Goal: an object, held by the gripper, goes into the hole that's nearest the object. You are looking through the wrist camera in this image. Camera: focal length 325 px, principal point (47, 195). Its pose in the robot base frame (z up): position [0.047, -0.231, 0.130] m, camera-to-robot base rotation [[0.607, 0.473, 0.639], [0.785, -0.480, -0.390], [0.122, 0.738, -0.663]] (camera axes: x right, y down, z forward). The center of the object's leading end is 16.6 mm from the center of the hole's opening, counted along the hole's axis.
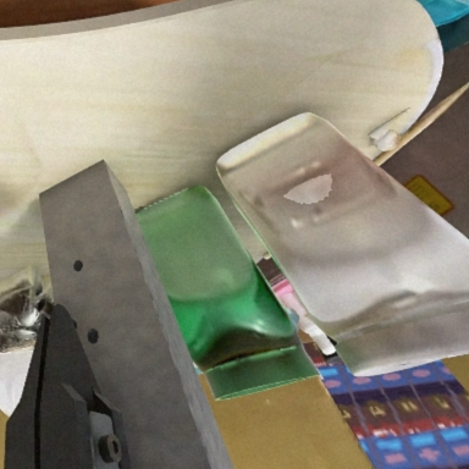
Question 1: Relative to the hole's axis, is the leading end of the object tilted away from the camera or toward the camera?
Toward

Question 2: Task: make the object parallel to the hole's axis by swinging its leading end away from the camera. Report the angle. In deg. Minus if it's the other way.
19

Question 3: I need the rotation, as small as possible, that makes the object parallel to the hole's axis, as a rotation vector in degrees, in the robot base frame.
[1, 16, -12]

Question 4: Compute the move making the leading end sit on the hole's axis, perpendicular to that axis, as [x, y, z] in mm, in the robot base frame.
[0.0, -0.1, 0.0]

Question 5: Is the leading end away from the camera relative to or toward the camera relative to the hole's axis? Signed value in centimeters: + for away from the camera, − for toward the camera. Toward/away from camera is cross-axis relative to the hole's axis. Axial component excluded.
-0.01

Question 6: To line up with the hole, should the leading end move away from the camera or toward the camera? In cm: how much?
Away, 0.01 cm

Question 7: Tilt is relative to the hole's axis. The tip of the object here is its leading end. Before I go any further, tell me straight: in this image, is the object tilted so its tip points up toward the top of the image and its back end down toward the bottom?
No

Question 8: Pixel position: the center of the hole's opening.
(92, 336)

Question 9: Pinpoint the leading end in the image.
(72, 326)

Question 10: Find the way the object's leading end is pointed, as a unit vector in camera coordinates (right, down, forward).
[0.71, 0.60, 0.37]

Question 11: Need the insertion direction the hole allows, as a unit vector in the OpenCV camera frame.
[0.54, 0.51, 0.67]

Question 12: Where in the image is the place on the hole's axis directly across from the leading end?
(72, 326)

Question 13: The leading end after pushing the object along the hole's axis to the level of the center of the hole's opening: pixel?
(93, 336)

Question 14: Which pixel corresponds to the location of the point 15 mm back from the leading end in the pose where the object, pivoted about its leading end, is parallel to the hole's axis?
(51, 315)

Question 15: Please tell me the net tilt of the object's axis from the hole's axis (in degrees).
20°
